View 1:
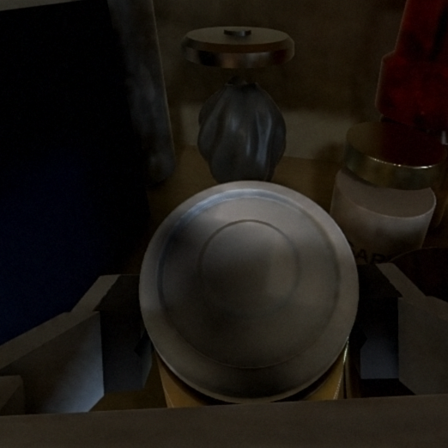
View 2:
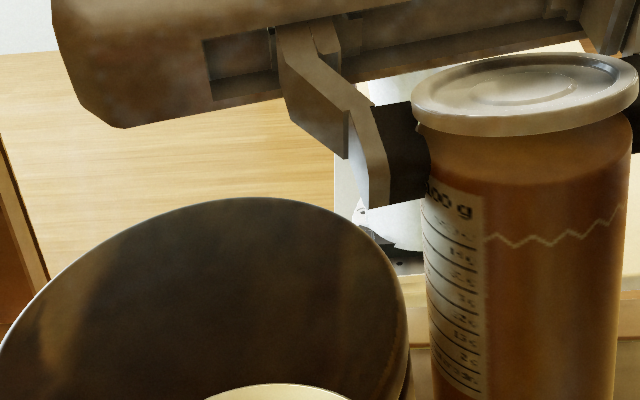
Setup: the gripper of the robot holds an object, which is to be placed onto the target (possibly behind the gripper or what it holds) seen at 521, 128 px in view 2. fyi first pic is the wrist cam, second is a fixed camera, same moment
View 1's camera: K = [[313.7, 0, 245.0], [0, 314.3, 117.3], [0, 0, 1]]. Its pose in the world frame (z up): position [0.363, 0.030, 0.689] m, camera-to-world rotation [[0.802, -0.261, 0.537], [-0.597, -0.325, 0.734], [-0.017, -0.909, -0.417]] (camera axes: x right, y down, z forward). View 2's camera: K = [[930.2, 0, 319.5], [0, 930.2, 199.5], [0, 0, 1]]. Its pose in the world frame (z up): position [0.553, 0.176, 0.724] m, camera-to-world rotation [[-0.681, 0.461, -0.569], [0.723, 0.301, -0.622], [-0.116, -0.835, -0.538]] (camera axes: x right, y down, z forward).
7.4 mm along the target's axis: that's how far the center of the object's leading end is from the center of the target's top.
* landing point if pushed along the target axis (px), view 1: [249, 289]
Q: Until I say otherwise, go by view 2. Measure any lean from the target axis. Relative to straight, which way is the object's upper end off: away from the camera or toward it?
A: Its upper end is off away from the camera.
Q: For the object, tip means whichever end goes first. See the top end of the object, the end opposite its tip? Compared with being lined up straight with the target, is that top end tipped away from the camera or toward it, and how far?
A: Away from the camera, 10.3 degrees.
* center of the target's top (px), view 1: [249, 290]
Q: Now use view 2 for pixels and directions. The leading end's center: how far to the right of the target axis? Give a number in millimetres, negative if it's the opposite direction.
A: 0
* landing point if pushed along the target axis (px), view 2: [522, 129]
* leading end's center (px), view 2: [522, 100]
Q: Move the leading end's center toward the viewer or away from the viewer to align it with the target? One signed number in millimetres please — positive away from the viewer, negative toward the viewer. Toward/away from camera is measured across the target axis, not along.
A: 0
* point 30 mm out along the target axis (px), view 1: [248, 192]
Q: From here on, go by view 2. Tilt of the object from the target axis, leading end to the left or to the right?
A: right
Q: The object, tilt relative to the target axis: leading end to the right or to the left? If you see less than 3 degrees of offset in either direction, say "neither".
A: right
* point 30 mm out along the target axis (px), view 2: [521, 3]
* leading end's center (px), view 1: [248, 268]
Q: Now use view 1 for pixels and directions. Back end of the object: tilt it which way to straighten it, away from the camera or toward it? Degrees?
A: Away from the camera, 11.0°
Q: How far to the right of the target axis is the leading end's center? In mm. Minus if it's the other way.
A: 0
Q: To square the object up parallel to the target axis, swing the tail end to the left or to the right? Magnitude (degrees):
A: 0.2 degrees left
